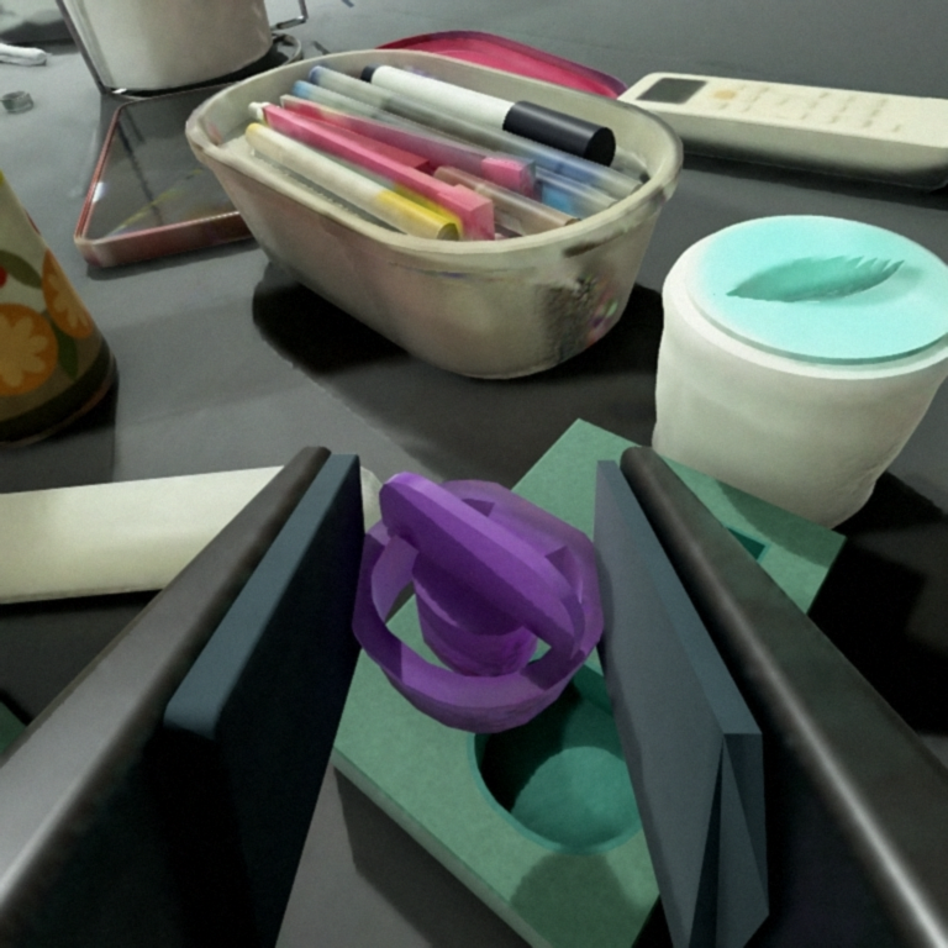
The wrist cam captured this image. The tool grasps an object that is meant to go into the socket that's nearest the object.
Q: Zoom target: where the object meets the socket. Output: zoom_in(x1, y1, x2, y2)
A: zoom_in(300, 368, 880, 948)
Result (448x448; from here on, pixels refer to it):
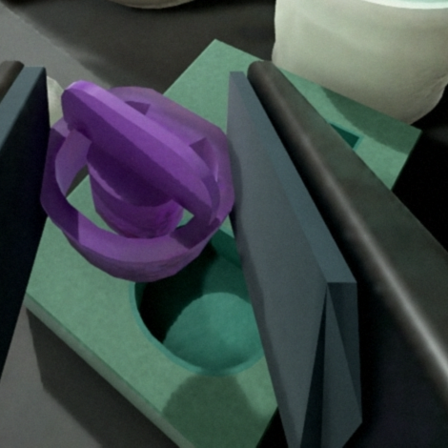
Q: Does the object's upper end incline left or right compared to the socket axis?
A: right
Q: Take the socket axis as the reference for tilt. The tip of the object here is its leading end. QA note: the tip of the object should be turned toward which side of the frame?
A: Right
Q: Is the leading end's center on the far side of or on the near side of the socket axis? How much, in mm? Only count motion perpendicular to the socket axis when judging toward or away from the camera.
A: far side, 2 mm
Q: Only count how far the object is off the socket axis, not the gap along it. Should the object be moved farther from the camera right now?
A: No
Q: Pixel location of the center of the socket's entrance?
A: [206, 289]
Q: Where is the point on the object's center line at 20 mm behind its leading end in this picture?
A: [135, 127]
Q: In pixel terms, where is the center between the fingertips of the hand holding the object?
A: [136, 130]
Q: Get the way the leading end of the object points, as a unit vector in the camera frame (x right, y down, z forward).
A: [0.01, 0.66, 0.75]
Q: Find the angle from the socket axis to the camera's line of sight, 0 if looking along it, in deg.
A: 19.7°
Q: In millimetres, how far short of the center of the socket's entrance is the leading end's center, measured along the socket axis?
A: 36 mm
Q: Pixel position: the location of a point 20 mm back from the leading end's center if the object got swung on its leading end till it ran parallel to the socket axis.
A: [124, 127]
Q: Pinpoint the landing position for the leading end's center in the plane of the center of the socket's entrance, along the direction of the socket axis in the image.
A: [151, 283]
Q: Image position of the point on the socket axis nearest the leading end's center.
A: [210, 207]
